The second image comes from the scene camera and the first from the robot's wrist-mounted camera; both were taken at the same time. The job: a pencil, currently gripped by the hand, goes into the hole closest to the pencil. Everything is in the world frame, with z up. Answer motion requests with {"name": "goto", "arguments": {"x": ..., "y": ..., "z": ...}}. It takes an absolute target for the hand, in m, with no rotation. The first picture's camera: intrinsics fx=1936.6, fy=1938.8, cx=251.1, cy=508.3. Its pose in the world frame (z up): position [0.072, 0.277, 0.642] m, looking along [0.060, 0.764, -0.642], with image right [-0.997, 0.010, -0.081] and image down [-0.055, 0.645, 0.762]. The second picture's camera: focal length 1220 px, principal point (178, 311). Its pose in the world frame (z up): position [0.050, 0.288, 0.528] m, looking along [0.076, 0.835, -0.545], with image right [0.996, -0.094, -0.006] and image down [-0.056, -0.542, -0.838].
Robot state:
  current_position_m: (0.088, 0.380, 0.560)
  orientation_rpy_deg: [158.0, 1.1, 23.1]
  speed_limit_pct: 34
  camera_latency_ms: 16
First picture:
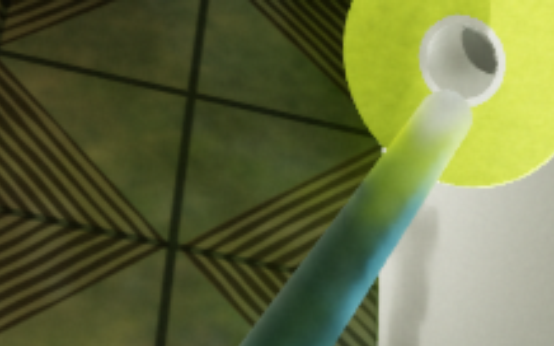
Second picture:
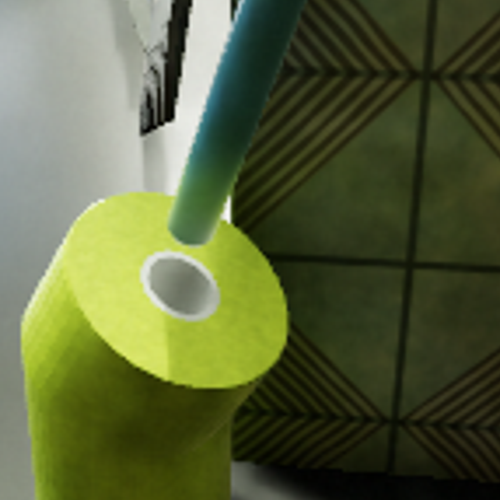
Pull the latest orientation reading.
[158.0, 1.1, 23.1]
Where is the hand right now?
(0.088, 0.380, 0.560)
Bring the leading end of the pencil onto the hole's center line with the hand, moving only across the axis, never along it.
{"name": "goto", "arguments": {"x": 0.088, "y": 0.375, "z": 0.558}}
